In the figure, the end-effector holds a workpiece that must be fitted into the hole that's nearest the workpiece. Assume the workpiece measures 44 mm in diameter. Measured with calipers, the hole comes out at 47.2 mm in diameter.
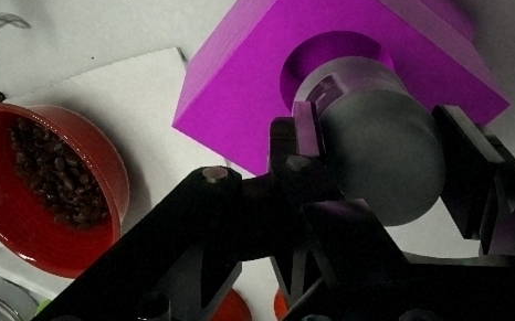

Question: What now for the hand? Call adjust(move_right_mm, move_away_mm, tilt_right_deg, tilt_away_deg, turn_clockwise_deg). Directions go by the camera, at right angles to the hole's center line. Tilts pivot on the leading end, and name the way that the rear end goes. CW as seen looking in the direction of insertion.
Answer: adjust(-3.0, 0.4, -6, 20, 0)
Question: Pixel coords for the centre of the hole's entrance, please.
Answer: (337, 83)
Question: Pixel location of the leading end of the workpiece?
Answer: (350, 114)
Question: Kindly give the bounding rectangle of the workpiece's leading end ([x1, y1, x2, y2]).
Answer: [291, 55, 409, 170]
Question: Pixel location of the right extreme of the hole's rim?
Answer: (394, 72)
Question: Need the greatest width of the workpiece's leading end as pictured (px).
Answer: 119
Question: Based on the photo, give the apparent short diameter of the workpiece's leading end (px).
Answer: 113
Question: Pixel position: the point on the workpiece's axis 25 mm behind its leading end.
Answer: (361, 131)
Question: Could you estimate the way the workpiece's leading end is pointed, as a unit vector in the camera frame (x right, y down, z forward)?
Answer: [0.00, -0.25, 0.97]
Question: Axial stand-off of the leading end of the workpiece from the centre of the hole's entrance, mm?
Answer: 24.9 mm
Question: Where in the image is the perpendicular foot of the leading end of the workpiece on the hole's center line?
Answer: (342, 116)
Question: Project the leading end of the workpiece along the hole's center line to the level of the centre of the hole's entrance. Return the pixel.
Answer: (344, 80)
